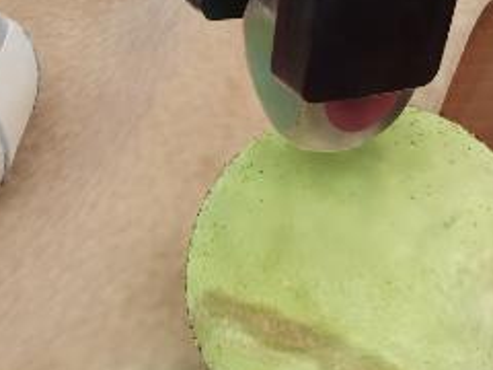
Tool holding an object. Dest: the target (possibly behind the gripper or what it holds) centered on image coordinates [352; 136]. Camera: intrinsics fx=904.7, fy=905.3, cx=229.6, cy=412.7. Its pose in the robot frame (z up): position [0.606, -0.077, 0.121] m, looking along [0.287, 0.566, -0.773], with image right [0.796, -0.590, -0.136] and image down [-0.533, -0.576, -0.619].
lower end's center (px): (330, 112)
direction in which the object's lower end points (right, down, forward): [0.15, 0.61, 0.78]
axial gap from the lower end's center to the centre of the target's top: 6 mm
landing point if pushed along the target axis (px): (332, 146)
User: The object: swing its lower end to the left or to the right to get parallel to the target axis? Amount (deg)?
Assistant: left, 1 degree
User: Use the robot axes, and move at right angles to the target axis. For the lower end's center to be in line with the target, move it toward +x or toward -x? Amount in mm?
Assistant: +x, 4 mm
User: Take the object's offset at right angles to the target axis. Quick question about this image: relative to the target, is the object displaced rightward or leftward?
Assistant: It's displaced leftward.
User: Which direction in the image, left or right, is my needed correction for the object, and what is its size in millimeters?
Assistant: Right, 3 mm
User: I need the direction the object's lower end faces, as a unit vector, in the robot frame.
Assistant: [0.02, 0.00, -1.00]
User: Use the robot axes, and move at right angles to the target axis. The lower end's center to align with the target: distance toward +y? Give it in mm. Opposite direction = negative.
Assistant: -1
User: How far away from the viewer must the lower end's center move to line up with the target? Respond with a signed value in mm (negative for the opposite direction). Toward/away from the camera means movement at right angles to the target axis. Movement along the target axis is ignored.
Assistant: 2
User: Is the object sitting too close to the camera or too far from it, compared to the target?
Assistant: Too close
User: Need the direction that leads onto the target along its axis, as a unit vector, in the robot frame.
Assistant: [0.00, 0.00, -1.00]
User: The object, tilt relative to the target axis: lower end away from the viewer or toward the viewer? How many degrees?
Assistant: 0 degrees
